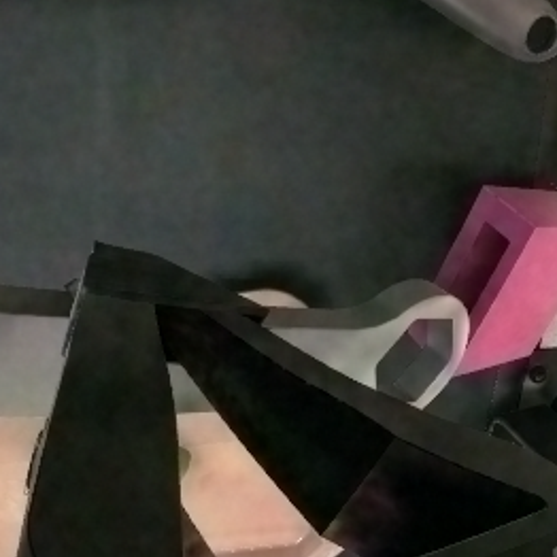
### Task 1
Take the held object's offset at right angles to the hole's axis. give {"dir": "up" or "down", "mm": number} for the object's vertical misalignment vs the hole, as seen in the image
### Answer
{"dir": "down", "mm": 16.8}

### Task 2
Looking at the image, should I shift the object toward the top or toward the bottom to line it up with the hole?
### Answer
Shift it toward the top of the image.

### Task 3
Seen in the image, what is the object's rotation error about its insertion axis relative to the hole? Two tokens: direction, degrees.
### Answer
anticlockwise 11

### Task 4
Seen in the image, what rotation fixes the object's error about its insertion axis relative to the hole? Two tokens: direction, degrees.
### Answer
clockwise 11

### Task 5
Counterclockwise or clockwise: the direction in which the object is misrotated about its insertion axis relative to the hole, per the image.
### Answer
counterclockwise

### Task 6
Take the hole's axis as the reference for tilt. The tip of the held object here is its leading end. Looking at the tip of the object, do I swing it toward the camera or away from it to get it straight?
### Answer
Toward

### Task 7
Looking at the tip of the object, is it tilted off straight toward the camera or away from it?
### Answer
Away

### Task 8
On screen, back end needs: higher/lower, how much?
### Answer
Lower, 6°
